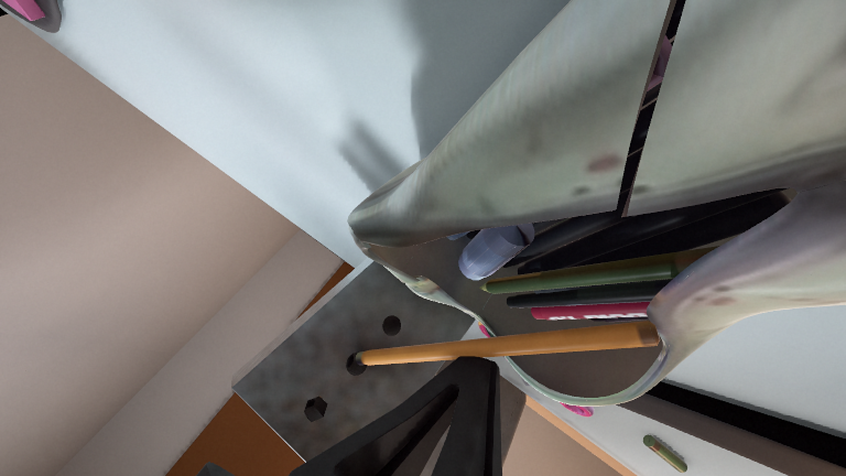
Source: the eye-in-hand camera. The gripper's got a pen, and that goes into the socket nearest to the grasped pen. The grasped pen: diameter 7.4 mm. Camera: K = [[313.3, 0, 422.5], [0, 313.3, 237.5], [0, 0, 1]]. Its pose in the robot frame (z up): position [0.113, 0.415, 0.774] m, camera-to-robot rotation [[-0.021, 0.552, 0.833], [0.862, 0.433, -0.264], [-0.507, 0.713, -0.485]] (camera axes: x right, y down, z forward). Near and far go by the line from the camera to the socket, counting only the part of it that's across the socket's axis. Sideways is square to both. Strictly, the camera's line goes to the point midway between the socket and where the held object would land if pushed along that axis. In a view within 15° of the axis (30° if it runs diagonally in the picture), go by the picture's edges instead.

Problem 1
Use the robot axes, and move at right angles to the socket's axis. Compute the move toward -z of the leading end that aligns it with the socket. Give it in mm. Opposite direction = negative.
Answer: -2.5
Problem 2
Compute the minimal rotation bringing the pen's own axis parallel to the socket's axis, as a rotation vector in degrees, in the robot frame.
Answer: [11, 16, 14]
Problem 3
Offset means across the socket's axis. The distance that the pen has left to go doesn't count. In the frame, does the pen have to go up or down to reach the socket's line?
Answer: It has to go down in the frame.
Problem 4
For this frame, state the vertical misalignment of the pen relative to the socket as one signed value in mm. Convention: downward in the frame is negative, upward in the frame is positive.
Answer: +2.7 mm
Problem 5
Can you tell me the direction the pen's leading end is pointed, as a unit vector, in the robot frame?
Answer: [0.63, -0.71, 0.32]
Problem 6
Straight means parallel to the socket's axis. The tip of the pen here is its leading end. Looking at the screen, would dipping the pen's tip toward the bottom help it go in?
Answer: No
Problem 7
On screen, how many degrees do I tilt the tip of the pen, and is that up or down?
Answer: 14°, up
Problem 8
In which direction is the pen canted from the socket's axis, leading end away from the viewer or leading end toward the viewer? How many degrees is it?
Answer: 19 degrees toward
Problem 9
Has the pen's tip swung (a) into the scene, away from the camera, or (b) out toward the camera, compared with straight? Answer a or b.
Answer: b
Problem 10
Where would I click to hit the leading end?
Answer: [358, 358]
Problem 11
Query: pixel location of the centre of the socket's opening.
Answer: [357, 363]
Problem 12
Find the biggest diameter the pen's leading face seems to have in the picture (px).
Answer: 13
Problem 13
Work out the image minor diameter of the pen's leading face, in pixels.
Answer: 9
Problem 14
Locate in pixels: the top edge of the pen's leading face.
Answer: [360, 352]
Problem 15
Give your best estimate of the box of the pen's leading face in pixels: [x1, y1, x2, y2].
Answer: [354, 352, 363, 365]
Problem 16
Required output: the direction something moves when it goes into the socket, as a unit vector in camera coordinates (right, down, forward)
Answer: [-0.50, 0.22, 0.84]
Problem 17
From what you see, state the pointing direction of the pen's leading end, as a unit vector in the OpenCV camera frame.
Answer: [-0.78, 0.27, 0.56]
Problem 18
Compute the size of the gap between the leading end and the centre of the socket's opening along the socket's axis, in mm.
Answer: 1.0
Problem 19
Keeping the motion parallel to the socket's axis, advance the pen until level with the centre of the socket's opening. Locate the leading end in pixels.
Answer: [358, 358]
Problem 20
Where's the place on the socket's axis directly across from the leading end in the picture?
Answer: [357, 363]
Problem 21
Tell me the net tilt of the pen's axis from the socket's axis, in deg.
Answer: 23
